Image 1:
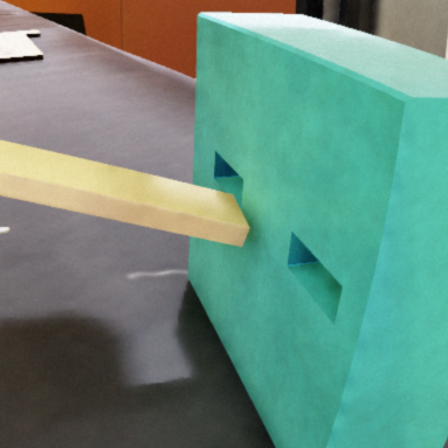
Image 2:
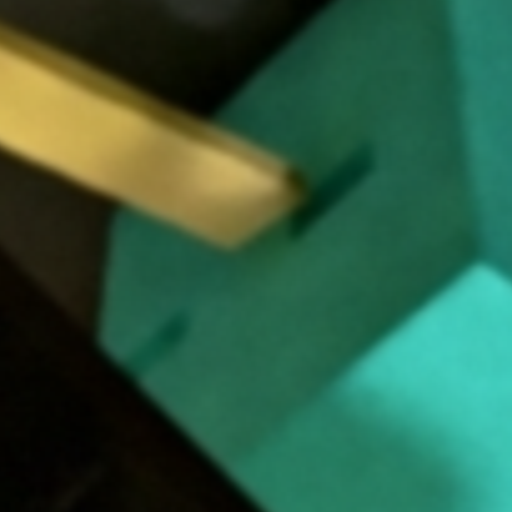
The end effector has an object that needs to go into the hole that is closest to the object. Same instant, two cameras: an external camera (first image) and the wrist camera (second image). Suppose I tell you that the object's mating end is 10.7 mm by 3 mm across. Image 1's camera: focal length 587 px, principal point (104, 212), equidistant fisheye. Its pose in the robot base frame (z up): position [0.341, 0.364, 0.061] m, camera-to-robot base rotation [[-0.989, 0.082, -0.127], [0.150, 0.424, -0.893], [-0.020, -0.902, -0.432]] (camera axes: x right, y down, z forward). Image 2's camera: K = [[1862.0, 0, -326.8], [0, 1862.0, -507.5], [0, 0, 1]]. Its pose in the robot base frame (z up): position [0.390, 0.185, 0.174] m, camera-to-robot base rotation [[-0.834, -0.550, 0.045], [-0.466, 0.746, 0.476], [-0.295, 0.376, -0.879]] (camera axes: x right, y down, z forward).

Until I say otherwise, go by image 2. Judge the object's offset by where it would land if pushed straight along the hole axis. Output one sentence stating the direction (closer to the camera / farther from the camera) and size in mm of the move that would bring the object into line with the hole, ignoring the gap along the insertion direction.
Move it 7.0 mm closer to the camera.
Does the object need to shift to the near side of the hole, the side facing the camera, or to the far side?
near
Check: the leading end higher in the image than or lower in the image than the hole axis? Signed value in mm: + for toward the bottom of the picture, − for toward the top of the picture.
4.9
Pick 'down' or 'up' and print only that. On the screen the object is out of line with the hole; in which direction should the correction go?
up
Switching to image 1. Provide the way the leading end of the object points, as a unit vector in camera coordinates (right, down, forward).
[0.96, 0.21, 0.19]
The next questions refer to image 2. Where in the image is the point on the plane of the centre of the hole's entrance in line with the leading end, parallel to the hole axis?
(277, 217)
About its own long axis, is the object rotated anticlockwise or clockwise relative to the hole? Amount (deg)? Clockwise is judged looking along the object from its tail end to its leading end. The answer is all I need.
2° clockwise
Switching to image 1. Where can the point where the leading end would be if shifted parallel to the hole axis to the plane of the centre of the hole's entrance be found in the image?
(245, 219)
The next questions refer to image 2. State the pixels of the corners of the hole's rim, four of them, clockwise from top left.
(289, 209), (373, 134), (375, 169), (289, 245)
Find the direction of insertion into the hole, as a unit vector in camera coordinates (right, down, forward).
[0.83, 0.55, -0.04]
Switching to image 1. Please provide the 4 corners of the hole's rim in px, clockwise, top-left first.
(215, 150), (243, 179), (241, 210), (213, 178)
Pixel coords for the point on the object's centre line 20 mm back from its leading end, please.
(101, 188)
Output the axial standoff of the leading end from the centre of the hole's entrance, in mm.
0.9
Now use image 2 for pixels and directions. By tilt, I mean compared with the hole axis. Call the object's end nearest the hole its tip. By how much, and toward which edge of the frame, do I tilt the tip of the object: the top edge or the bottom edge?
7° toward the bottom edge
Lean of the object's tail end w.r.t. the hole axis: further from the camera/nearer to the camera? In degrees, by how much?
16° nearer
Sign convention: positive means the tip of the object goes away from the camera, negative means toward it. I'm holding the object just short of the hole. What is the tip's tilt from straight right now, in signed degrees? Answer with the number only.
16
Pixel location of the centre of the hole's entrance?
(331, 190)
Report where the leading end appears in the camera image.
(269, 211)
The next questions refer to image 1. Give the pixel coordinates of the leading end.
(239, 219)
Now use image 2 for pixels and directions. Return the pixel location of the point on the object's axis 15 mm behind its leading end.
(146, 153)
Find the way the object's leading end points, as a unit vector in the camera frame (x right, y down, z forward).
[0.85, 0.46, 0.24]
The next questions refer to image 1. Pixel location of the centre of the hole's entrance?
(227, 178)
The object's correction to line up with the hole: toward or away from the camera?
Away
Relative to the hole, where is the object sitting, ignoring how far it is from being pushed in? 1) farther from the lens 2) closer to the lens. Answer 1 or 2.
2
